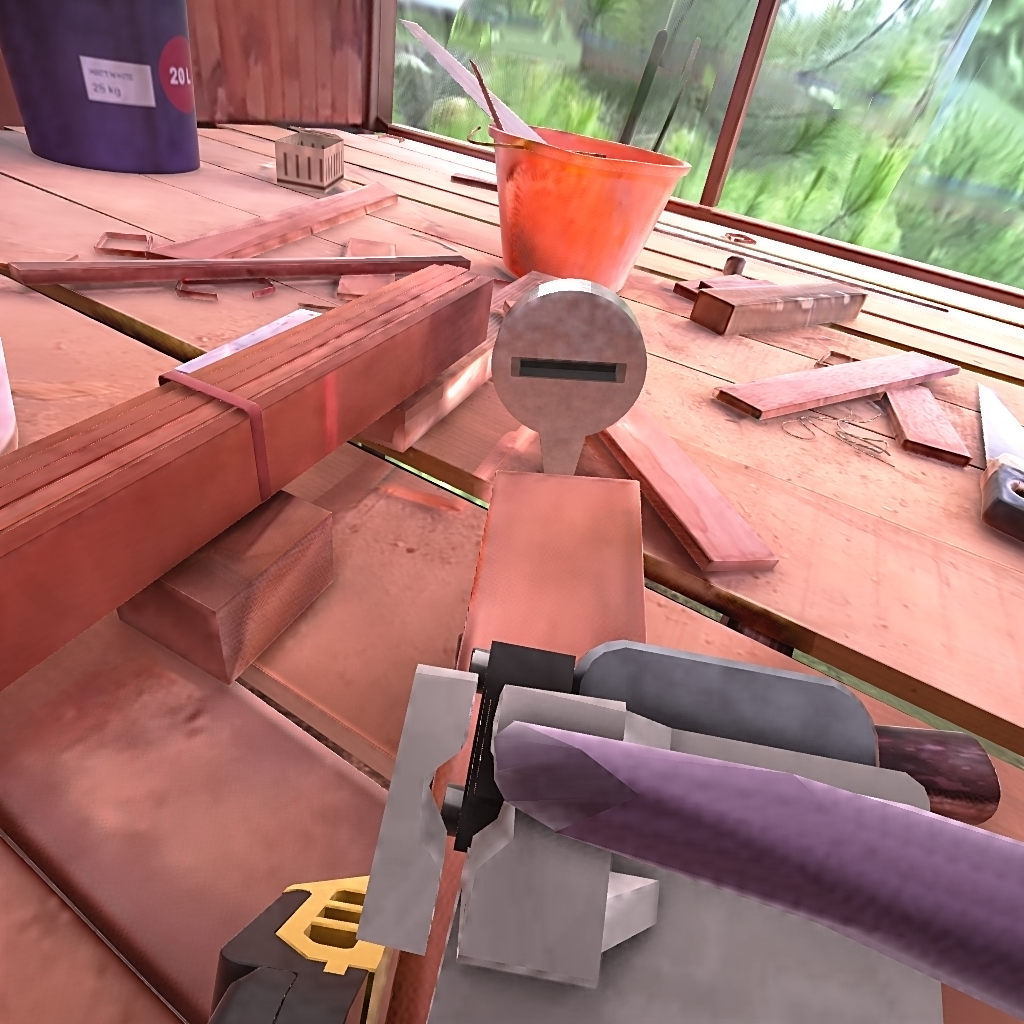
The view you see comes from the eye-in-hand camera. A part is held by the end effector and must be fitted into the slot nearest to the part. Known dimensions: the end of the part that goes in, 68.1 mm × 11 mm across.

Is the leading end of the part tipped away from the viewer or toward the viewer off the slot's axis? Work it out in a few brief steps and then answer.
Leading end at (566, 483)
50 mm back along its center line: (563, 556)
If it were straight, that would be at (565, 548)
The difference has a component of 8.1 px away from the viewer
At about 1.86 px/mm, that's 8.1 / 1.86 = 4.4 mm
Its tail end leans asin(4.4 / 50) = 5° that way, so its leading end points toward the viewer
Answer: Toward

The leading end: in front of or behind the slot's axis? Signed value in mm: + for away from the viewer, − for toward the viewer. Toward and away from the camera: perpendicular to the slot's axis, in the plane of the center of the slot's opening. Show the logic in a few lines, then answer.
Leading end at (566, 483), slot at (568, 370)
Gap along the axis ≈ 162.6 mm
Pushed straight in, it lands at (568, 356)
Its miss has a component of 13.6 px toward the viewer
Scale that way ≈ 1.36 px/mm
Offset = 13.6 / 1.36 = 10.0 mm
Answer: -10.0

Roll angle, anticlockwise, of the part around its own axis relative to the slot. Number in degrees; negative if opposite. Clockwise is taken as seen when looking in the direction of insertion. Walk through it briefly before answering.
Across its leading end, its midline runs from (496, 477) to (637, 488)
Matched to the slot, that would run from (496, 477) to (637, 488)
So it's rolled about 0°
Answer: 0

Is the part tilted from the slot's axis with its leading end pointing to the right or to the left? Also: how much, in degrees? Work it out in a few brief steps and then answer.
Leading end at (566, 483)
50 mm back along its center line: (563, 556)
If it were straight, that would be at (565, 548)
The difference has a component of 1.9 px to the left
At about 2.42 px/mm, that's 1.9 / 2.42 = 0.8 mm
Its tail end leans asin(0.8 / 50) = 1° that way, so its leading end points to the right
Answer: Right, 1 degree

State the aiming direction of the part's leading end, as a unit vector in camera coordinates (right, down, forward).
[0.10, -0.65, 0.75]

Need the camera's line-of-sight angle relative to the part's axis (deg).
38 degrees
